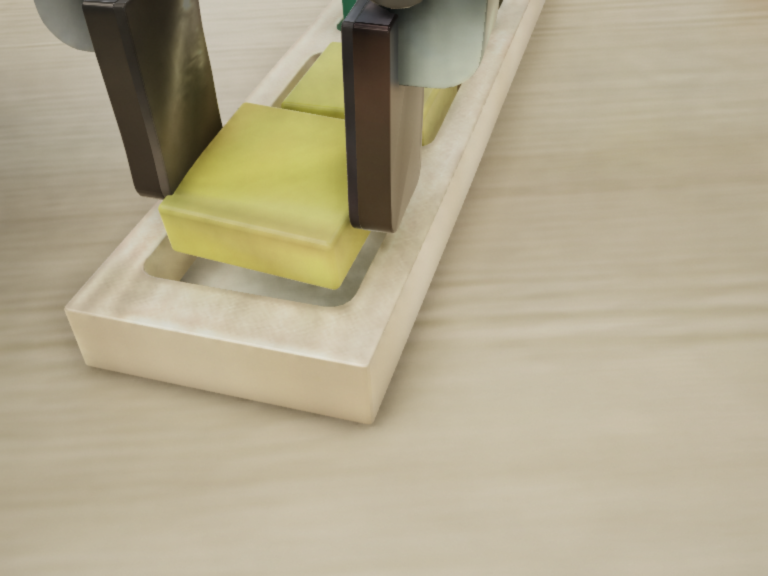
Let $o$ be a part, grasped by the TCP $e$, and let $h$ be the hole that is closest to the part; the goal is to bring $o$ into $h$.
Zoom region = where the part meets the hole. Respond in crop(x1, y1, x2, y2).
crop(60, 40, 530, 510)
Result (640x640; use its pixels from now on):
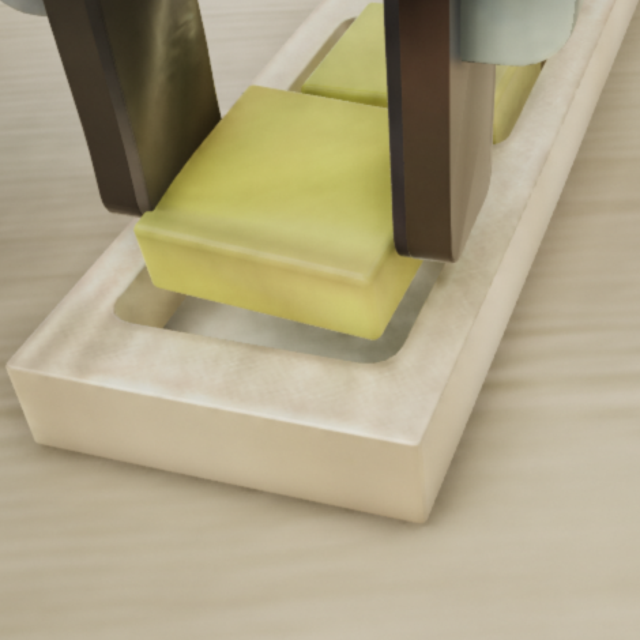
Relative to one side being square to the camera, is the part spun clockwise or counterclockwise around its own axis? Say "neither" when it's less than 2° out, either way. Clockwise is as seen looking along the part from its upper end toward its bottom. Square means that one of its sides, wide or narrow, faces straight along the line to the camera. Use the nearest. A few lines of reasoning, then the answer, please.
Across its bottom, its midline runs from (210, 211) to (427, 259)
Square to the camera, that would run from (195, 258) to (433, 211)
So it's rolled about 33° clockwise
So: Clockwise
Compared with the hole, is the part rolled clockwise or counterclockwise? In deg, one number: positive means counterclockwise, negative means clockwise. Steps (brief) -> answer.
Across its bottom, its midline runs from (210, 211) to (427, 259)
Matched to the hole, that would run from (206, 217) to (430, 252)
So it's rolled about 4° clockwise
So: -4
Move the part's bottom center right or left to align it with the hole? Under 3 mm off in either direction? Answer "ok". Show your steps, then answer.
Bottom at (315, 234), hole at (302, 249)
Gap along the axis ≈ 2.4 mm
Pushed straight in, it lands at (317, 248)
Its miss has a component of 15.2 px right
Scale that way ≈ 7.39 px/mm
Offset = 15.2 / 7.39 = 2.1 mm
So: ok
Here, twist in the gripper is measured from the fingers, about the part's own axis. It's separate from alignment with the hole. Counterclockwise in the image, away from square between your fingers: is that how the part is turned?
No
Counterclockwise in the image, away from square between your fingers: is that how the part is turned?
No
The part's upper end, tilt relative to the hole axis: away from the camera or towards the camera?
Towards
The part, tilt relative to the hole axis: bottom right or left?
Right
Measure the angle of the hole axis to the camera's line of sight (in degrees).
54°
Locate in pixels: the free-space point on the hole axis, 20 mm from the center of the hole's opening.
(281, 120)
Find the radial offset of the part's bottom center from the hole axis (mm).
2.1 mm
